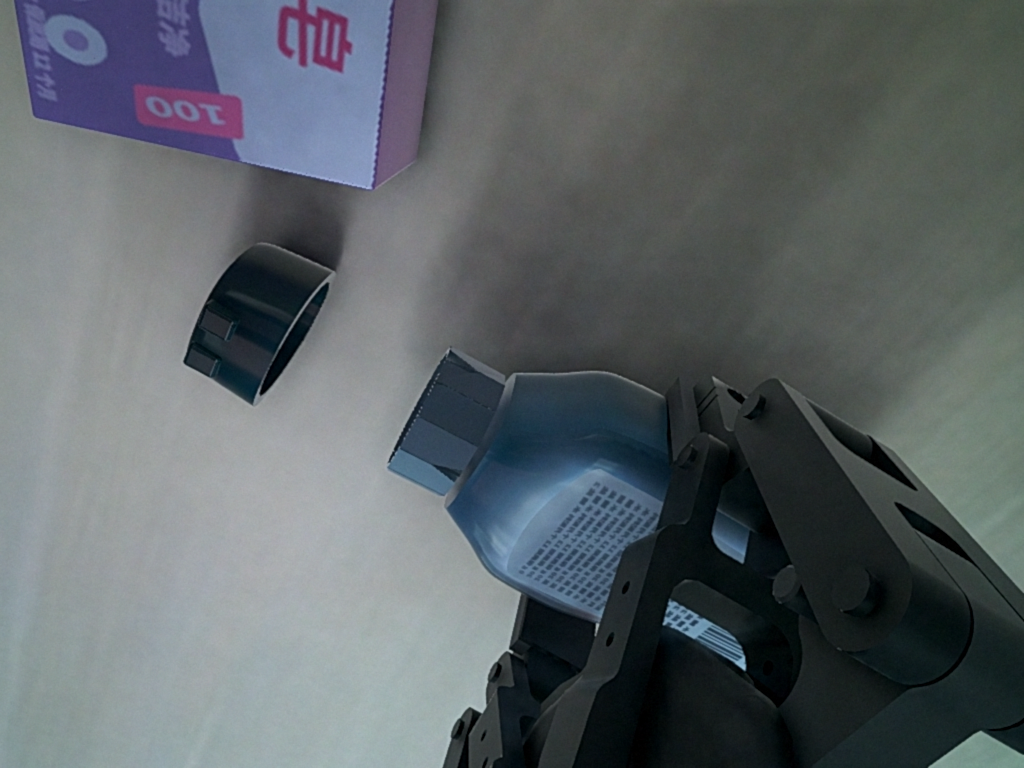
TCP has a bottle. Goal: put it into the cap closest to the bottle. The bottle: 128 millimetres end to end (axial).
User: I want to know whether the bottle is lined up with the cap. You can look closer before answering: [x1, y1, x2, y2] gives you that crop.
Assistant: [140, 180, 710, 750]
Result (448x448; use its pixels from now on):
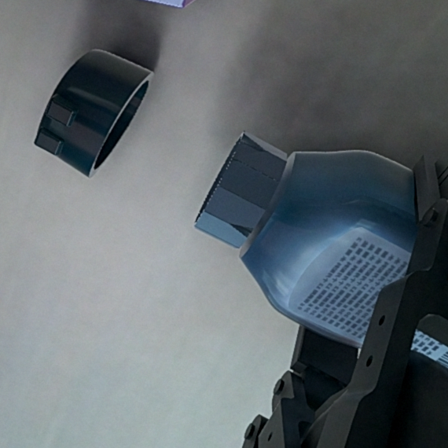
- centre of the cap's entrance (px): [122, 124]
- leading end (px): [217, 178]
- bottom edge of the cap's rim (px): [94, 169]
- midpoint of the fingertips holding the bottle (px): [383, 245]
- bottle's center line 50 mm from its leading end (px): [348, 247]
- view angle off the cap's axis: 83°
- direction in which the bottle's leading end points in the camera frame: [-0.86, -0.48, -0.16]
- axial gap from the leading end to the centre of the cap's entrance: 35.5 mm
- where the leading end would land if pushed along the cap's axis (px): [117, 122]
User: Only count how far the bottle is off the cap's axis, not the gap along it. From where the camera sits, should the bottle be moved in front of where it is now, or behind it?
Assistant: behind
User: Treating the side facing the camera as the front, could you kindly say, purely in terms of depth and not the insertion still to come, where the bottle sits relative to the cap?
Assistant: In front of it
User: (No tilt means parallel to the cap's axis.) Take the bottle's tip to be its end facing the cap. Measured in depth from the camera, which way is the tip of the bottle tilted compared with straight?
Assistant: Away from the camera
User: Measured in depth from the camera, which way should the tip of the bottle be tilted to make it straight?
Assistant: Toward the camera
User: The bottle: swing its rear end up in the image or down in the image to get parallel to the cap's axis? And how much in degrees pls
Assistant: down, 1°
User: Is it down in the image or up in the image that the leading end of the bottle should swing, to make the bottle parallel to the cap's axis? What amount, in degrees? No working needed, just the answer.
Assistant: up, 1°
